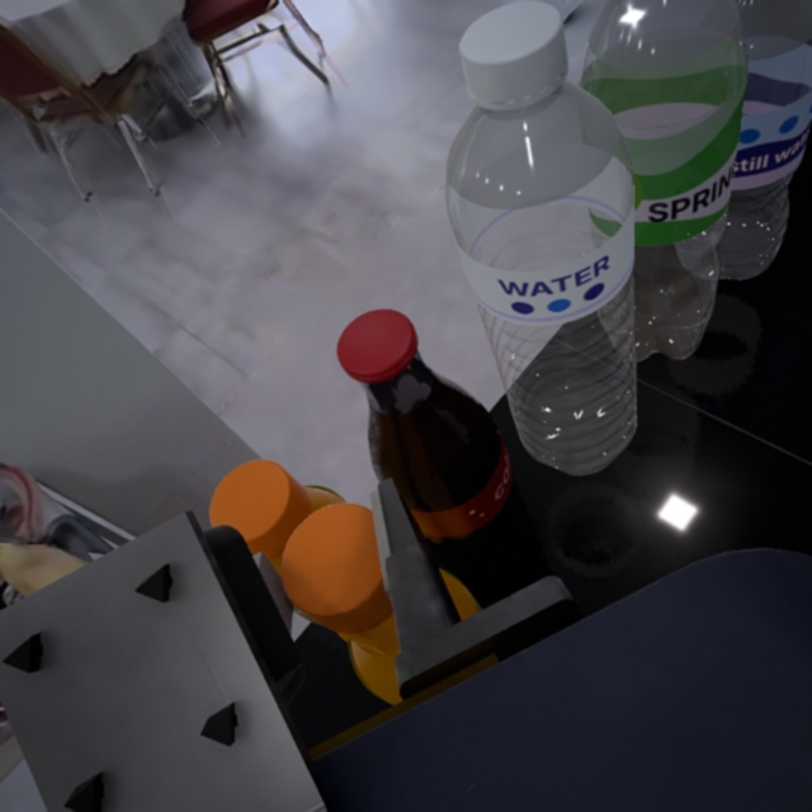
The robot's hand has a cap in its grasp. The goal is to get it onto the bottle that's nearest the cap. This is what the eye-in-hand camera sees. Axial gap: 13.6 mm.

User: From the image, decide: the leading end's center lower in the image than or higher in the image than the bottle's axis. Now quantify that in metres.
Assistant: 0.0031 m higher
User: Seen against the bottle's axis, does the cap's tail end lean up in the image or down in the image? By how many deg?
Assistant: 0.2° up
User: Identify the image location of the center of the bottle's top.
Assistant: x=374, y=600
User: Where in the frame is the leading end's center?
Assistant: x=357, y=576
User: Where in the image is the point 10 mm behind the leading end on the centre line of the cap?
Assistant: x=344, y=565
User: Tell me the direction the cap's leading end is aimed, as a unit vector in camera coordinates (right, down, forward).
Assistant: [0.30, 0.52, 0.80]
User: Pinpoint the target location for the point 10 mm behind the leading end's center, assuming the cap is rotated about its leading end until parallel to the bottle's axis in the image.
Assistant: x=344, y=565
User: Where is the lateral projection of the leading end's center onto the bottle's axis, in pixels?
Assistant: x=359, y=587
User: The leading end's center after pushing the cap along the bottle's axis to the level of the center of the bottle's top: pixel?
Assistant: x=373, y=590
